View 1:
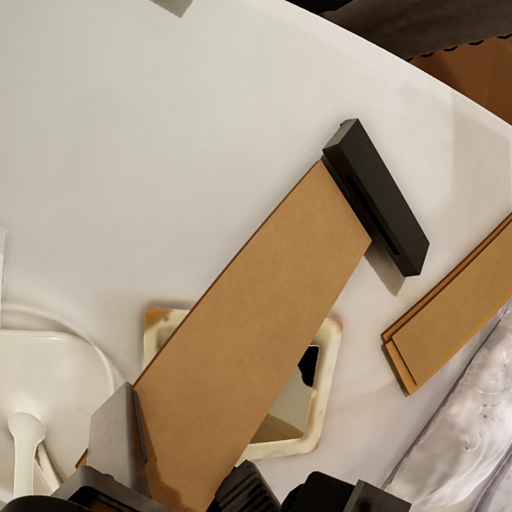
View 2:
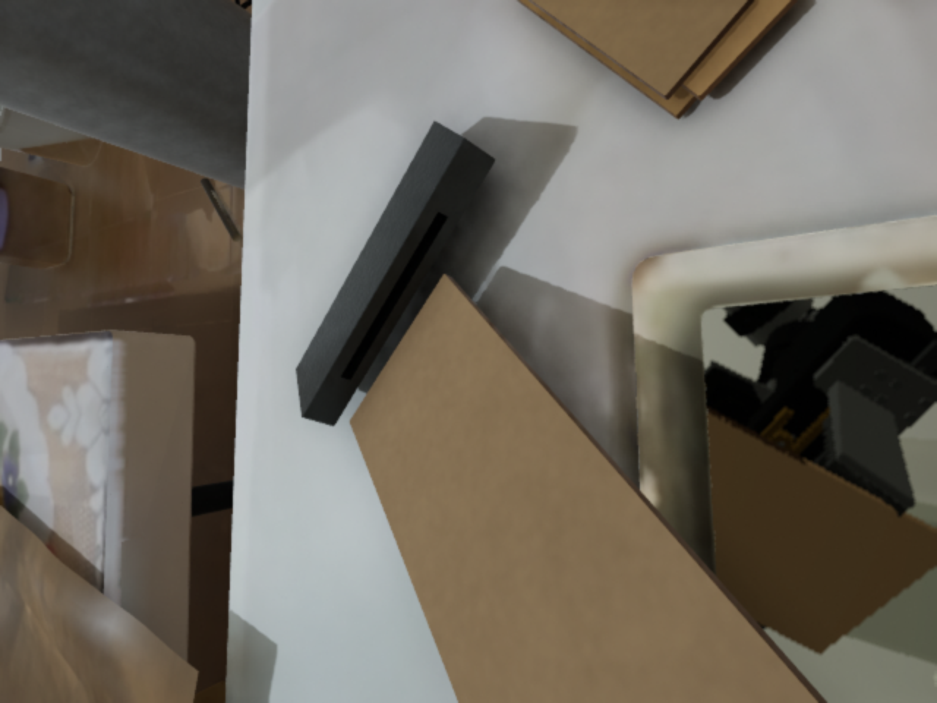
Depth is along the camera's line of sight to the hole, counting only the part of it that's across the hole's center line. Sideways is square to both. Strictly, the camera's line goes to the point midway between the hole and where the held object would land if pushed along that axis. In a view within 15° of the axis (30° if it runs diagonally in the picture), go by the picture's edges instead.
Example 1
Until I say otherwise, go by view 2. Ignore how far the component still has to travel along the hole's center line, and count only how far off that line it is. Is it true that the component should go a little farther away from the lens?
No

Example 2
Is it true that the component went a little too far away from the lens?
Yes

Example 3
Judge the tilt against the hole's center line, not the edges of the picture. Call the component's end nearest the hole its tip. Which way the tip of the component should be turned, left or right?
It should be turned to the right.

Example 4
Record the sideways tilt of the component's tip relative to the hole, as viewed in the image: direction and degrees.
Left, 4°

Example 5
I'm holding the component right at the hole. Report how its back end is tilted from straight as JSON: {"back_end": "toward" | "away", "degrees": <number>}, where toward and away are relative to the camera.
{"back_end": "away", "degrees": 5}

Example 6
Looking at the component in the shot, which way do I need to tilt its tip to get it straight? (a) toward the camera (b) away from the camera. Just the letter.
b
